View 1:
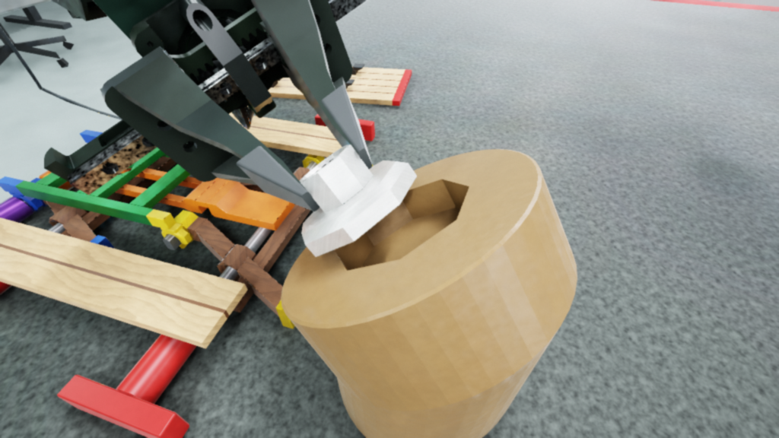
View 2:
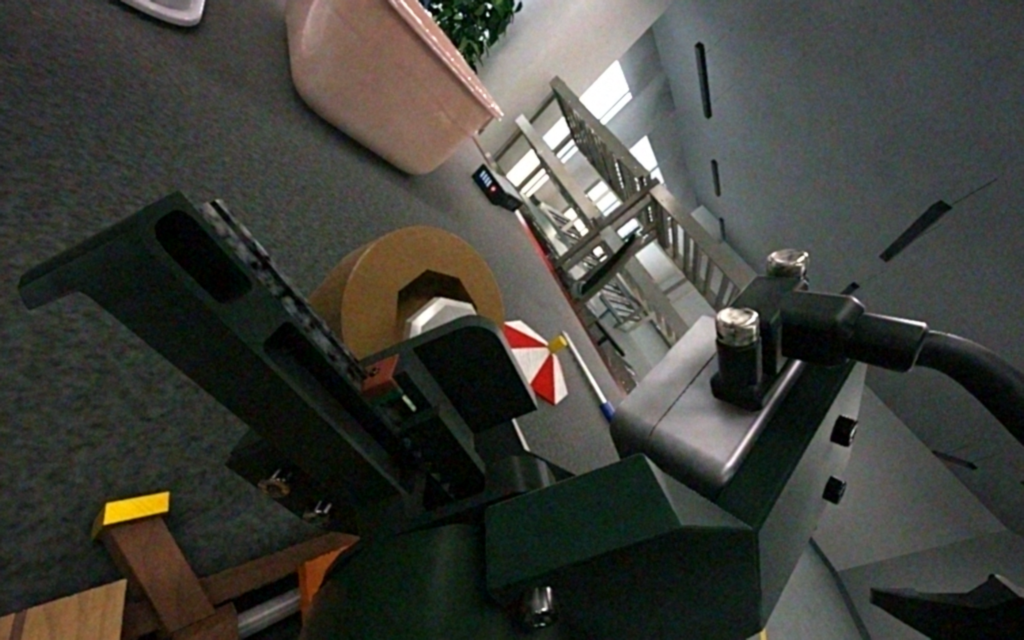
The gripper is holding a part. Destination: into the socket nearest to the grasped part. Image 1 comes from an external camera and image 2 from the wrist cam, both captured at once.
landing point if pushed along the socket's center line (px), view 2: (435, 345)
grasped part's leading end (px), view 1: (362, 212)

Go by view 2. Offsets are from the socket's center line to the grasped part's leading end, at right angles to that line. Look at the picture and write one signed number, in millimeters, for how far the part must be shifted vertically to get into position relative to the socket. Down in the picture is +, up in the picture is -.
-13.5 mm

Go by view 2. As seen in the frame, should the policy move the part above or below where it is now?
Above
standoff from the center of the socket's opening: 6.8 mm
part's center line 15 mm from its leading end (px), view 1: (337, 180)
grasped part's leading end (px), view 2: (443, 345)
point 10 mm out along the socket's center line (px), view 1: (385, 197)
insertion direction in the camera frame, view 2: [-0.73, 0.05, 0.68]
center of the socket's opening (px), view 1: (399, 220)

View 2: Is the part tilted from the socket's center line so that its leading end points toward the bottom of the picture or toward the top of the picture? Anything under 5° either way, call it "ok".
up

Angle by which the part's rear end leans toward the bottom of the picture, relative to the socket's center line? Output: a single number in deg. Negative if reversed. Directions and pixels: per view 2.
6
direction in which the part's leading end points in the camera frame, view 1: [0.57, 0.76, 0.31]
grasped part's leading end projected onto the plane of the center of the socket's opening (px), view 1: (370, 226)
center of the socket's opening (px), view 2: (440, 319)

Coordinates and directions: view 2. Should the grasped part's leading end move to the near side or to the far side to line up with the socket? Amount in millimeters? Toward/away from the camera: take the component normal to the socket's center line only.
3.6 mm to the far side

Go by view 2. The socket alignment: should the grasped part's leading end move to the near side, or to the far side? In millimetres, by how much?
3.6 mm to the far side
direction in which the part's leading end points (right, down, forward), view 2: [-0.73, -0.06, 0.68]

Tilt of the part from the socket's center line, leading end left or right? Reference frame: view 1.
right
